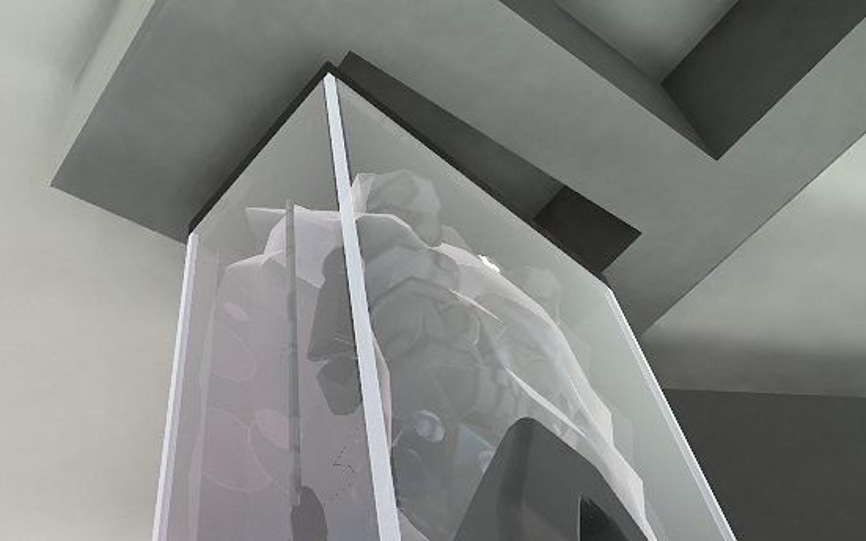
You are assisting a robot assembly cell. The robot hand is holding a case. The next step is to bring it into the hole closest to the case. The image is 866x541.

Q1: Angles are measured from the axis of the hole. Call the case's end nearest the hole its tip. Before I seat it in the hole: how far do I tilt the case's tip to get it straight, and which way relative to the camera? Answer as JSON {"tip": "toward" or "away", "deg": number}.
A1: {"tip": "toward", "deg": 4}
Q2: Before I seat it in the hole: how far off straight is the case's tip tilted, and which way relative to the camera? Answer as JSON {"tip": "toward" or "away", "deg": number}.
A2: {"tip": "away", "deg": 4}
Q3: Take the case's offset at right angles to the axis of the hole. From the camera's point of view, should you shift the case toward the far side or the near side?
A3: The far side
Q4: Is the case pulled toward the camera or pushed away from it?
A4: pulled
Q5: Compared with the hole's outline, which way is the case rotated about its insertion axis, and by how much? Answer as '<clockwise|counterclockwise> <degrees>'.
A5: clockwise 6
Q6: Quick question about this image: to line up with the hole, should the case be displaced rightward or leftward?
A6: It should be displaced rightward.
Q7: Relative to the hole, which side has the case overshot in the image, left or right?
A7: Left
